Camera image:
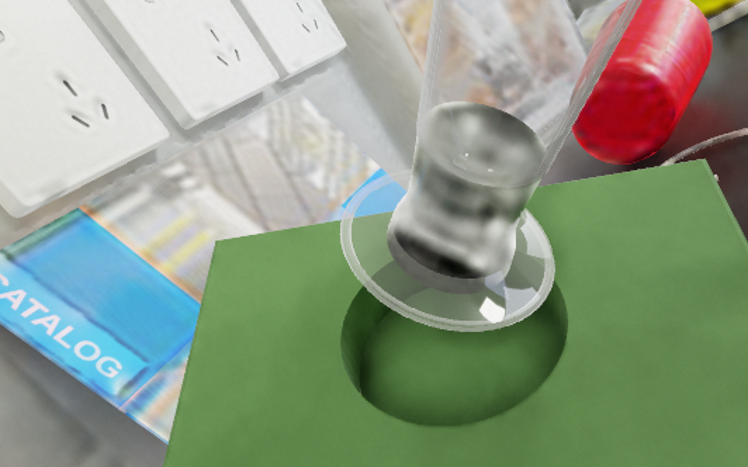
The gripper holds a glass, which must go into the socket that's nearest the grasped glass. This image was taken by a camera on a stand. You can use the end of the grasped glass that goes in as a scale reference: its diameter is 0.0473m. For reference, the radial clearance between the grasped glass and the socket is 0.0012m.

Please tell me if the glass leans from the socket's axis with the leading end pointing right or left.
left
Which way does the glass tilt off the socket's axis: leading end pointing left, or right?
left
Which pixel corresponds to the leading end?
(449, 245)
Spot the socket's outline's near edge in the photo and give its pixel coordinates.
(474, 423)
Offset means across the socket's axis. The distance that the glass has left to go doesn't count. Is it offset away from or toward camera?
Away
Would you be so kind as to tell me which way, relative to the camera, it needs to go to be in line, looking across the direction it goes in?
Toward the camera
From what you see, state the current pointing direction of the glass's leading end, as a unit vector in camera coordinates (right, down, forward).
[-0.23, 0.58, 0.78]
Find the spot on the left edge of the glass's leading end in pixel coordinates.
(339, 241)
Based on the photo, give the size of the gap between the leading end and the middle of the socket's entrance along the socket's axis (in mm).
9.8
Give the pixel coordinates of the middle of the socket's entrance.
(451, 323)
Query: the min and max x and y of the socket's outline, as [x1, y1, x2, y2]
[341, 240, 567, 426]
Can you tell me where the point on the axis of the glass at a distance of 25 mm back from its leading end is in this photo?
(481, 150)
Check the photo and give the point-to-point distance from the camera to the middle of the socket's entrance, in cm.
12.8 cm
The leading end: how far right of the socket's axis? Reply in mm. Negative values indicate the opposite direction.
3.6
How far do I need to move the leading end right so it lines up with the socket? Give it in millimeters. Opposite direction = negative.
-3.6
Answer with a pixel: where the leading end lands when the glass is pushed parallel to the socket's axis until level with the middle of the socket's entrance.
(456, 275)
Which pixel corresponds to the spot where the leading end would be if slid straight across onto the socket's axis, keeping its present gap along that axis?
(443, 294)
